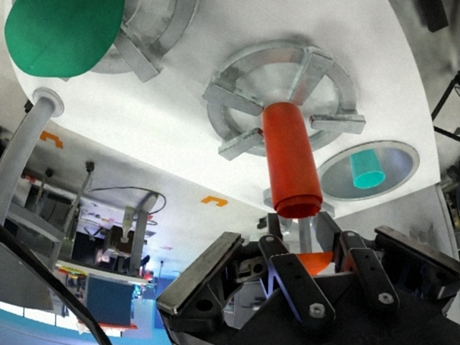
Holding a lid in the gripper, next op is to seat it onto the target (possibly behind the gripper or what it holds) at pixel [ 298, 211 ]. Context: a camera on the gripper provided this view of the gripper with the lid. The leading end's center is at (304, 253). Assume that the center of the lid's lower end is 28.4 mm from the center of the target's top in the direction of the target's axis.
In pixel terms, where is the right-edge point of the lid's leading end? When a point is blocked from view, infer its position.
(332, 252)
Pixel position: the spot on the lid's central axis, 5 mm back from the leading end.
(304, 261)
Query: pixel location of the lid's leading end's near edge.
(304, 252)
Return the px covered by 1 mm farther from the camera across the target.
0.6
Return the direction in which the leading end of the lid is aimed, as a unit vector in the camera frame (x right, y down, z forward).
[0.01, -0.95, 0.32]
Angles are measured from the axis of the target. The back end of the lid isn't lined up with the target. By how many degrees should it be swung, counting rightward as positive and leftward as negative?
+2°
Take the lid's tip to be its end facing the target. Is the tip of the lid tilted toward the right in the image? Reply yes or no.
yes
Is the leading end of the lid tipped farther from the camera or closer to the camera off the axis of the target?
closer
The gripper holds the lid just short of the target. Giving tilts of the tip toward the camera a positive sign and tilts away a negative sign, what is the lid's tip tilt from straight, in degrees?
+8°
